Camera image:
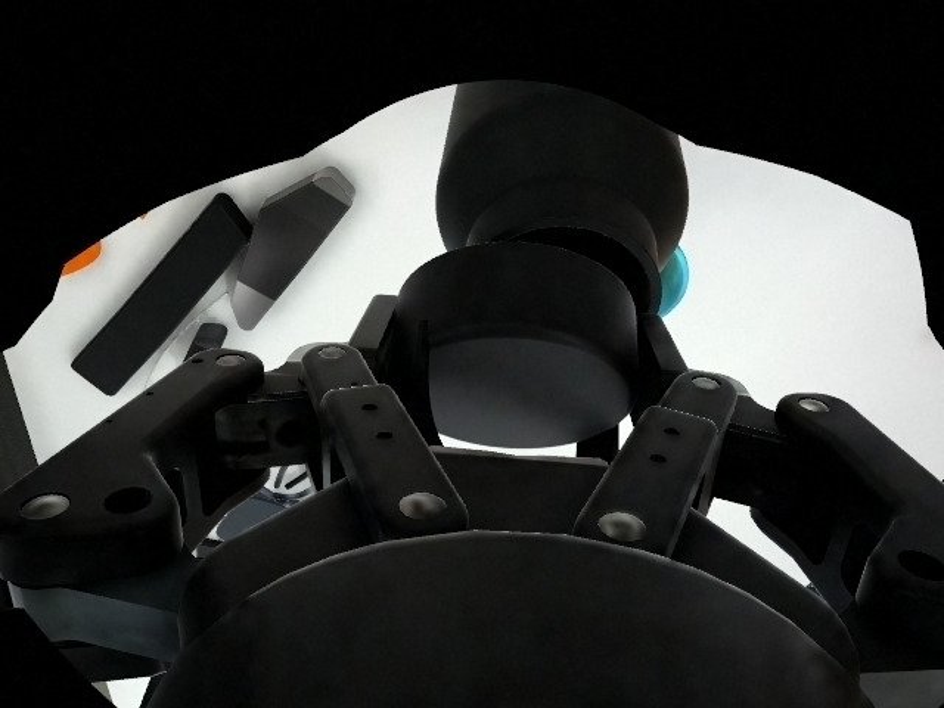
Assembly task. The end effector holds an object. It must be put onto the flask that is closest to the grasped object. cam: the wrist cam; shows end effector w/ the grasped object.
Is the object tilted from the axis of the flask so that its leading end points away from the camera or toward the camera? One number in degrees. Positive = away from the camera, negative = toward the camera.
-13
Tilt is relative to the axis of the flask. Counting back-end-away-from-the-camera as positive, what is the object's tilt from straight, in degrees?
13 degrees
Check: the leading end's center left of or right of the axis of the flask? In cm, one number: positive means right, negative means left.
-1.14
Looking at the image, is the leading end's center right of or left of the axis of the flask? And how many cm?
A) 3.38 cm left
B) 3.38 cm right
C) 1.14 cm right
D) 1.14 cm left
D
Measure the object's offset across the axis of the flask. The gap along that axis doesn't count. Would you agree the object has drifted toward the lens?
Yes
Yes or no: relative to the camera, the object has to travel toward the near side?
No
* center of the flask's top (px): (559, 300)
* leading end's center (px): (514, 316)
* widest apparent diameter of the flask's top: 202 px
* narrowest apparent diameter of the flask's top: 151 px
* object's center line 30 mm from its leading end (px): (509, 423)
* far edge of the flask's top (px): (555, 369)
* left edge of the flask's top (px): (459, 297)
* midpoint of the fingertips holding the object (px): (513, 332)
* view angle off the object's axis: 56 deg
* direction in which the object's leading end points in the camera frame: [0.07, -0.85, 0.52]
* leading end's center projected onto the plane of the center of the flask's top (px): (515, 296)
